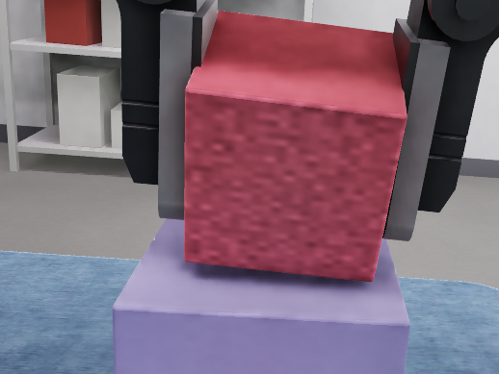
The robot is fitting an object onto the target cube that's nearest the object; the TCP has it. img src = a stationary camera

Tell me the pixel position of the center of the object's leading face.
(286, 218)
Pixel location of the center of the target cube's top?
(271, 259)
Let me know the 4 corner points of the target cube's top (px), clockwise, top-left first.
(167, 212), (385, 226), (412, 324), (109, 306)
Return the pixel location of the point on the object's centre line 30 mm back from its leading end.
(300, 82)
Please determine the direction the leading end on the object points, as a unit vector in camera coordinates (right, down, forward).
[-0.13, 0.80, 0.59]
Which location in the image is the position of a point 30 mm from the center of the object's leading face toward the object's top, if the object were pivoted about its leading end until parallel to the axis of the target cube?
(294, 67)
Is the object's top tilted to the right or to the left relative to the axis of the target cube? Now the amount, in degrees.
right, 2.1 deg
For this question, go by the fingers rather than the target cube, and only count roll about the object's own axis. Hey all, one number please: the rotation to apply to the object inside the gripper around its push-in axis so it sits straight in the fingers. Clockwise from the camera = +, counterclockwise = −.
-1.8°
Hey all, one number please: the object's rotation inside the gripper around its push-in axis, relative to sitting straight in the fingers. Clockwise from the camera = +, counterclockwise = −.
1.8°
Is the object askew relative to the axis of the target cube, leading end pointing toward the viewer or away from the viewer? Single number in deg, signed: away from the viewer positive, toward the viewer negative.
17.3
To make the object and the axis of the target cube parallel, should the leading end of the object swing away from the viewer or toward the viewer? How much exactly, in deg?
toward, 17.3 deg
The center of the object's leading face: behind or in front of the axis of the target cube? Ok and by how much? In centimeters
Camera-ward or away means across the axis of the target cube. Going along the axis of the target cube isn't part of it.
behind, 0.47 cm
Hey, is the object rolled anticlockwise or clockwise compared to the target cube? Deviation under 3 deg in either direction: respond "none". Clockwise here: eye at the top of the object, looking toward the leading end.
none
